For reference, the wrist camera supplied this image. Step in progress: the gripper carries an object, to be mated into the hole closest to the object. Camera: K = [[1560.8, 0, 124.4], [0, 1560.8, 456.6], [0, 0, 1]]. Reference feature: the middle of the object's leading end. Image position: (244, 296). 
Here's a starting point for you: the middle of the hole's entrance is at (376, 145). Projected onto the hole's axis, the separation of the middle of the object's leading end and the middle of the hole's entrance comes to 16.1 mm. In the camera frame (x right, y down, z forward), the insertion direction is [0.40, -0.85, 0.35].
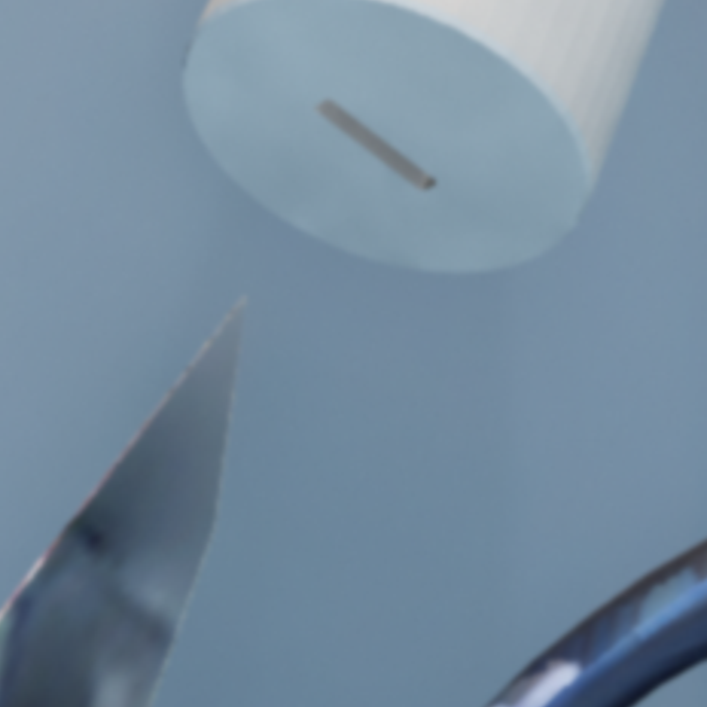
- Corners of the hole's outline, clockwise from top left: (312, 107), (328, 97), (438, 183), (421, 191)
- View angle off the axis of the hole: 55 degrees
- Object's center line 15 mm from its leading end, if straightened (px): (163, 470)
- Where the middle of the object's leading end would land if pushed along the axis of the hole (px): (323, 126)
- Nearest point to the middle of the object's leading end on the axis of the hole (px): (299, 317)

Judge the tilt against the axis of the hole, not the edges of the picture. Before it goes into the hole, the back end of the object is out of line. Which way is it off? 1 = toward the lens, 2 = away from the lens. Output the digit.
2

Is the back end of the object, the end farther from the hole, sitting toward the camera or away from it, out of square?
Away from it

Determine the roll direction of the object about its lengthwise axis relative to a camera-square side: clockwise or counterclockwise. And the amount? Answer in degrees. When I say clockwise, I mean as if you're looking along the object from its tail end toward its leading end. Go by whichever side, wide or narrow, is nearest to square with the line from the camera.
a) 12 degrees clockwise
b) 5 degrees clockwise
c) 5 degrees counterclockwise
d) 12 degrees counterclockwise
a

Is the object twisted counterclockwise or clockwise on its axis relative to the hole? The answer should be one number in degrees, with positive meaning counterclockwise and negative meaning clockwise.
9

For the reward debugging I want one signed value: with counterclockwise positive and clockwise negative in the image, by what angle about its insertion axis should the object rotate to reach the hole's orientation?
-9°
